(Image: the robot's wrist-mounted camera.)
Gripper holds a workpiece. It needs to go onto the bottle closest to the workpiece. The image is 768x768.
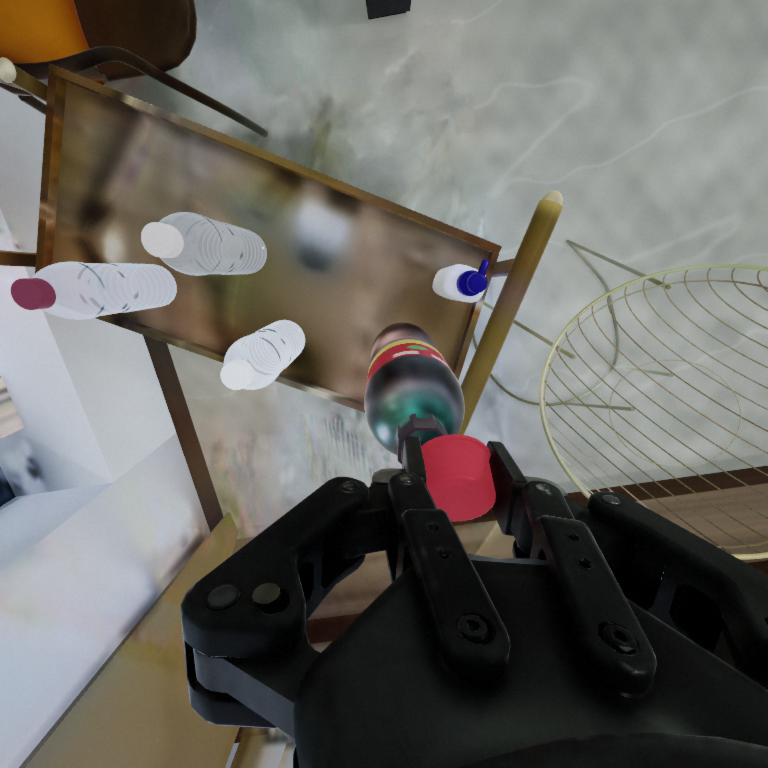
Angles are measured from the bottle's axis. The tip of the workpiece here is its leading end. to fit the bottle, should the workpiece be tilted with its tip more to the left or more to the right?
left
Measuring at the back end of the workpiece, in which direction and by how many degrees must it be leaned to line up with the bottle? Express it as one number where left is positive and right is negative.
-9.8°
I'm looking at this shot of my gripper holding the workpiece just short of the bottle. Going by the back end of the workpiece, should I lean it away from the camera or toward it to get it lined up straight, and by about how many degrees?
Toward the camera, 20.2°
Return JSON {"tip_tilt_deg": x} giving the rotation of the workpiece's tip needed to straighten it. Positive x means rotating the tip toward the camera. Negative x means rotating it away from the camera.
{"tip_tilt_deg": -20.2}
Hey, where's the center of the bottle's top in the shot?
(423, 451)
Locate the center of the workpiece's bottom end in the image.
(452, 460)
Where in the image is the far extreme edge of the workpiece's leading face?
(460, 482)
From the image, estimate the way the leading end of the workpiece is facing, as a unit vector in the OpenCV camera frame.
[0.05, -0.63, 0.78]
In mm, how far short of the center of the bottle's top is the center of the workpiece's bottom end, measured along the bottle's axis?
11.9 mm
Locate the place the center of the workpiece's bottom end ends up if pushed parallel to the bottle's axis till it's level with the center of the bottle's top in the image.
(447, 447)
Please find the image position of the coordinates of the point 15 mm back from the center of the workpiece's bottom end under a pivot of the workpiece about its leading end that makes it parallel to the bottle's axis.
(459, 478)
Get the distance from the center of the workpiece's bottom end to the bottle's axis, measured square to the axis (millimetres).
11.2 mm
